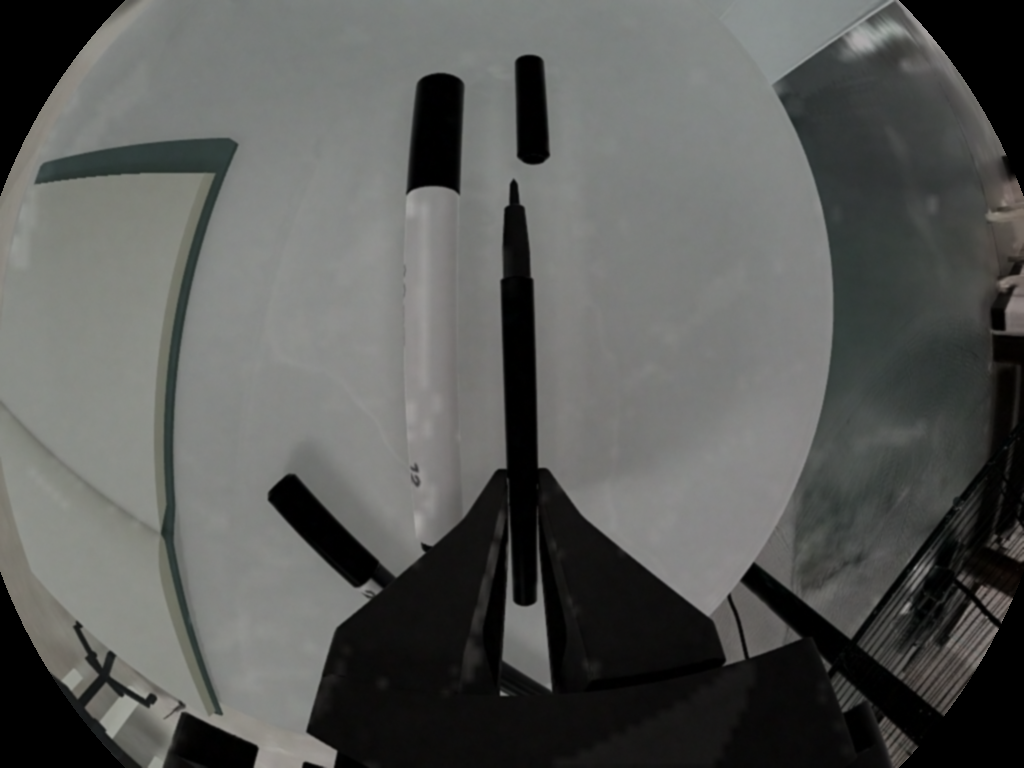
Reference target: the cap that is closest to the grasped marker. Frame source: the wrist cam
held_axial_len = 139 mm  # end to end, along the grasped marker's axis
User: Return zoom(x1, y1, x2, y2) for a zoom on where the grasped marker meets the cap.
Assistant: zoom(440, 130, 600, 290)
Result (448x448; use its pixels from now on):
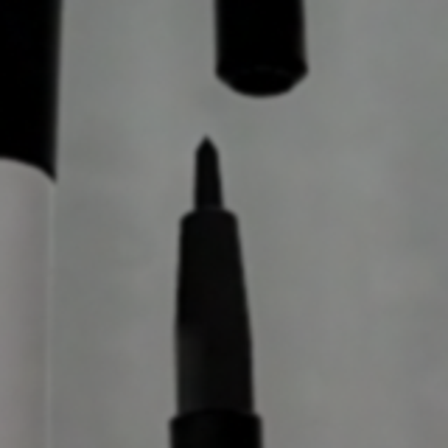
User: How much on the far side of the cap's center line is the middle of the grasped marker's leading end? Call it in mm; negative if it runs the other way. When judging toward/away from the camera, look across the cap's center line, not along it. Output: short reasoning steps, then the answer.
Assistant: Leading end at (206, 135), cap at (262, 83)
Gap along the axis ≈ 6.9 mm
Pushed straight in, it lands at (205, 80)
Its miss has a component of 3.2 px closer to the camera
Scale that way ≈ 4.04 px/mm
Offset = 3.2 / 4.04 = 0.8 mm
Answer: -0.8
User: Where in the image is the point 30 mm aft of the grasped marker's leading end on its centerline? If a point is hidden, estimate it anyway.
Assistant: (215, 402)
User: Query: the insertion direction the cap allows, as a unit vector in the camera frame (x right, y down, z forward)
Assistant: [-0.01, -0.99, -0.11]
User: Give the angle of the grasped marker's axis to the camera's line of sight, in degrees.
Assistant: 66°
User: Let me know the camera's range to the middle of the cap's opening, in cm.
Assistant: 12.2 cm
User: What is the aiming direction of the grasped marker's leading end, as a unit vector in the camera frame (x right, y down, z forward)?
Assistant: [-0.03, -0.99, -0.12]
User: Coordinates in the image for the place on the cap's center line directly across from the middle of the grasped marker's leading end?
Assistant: (263, 137)
